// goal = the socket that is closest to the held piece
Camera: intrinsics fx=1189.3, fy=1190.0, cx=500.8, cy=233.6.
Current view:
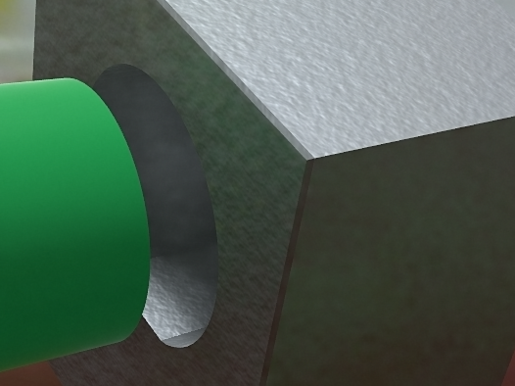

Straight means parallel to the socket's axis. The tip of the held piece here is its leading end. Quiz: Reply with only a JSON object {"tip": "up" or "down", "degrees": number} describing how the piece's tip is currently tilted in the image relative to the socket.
{"tip": "down", "degrees": 2}
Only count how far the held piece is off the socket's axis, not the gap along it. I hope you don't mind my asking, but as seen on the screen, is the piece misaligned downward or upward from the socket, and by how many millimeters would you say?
Upward, 1.4 mm
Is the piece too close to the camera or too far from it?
Too close
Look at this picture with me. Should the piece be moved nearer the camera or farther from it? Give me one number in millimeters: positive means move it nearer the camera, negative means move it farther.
-1.4 mm
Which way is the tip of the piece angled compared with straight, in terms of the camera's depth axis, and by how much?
Away from the camera, 2°
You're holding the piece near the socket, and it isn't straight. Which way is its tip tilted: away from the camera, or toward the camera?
away
